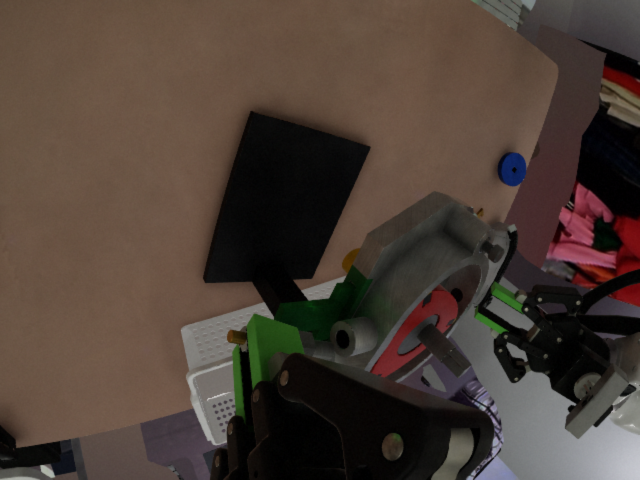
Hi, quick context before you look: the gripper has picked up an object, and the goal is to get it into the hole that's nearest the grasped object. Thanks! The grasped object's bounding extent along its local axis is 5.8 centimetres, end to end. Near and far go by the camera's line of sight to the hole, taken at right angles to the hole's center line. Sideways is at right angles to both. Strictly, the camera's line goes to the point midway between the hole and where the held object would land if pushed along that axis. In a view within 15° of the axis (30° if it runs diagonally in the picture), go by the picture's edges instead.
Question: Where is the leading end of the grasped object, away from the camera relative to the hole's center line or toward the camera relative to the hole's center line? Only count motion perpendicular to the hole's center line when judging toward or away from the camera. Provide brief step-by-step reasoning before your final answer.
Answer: Leading end at [328, 351], hole at [342, 339]
Gap along the axis ≈ 4.3 mm
Pushed straight in, it lands at [335, 349]
Its miss has a component of 9.2 px away from the camera
Scale that way ≈ 1.21 px/mm
Offset = 9.2 / 1.21 = 7.6 mm
Answer: Away
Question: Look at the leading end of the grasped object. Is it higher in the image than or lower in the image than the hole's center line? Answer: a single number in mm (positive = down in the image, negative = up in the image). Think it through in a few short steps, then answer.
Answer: Leading end at [328, 351], hole at [342, 339]
Gap along the axis ≈ 4.3 mm
Pushed straight in, it lands at [335, 349]
Its miss has a component of 8.6 px down in the image
Scale that way ≈ 1.83 px/mm
Offset = 8.6 / 1.83 = 4.7 mm
Answer: 4.7
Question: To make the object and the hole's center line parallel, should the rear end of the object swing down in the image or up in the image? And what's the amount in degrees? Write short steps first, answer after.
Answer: Leading end at [328, 351]
50 mm back along its center line: [245, 338]
If it were straight, that would be at [244, 366]
The difference has a component of 27.4 px up in the image
At about 2.18 px/mm, that's 27.4 / 2.18 = 12.6 mm
Its rear end leans asin(12.6 / 50) = 15° that way, so its leading end points down in the image
Answer: Down, 15°
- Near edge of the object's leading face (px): [335, 349]
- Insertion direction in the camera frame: [0.78, 0.04, 0.62]
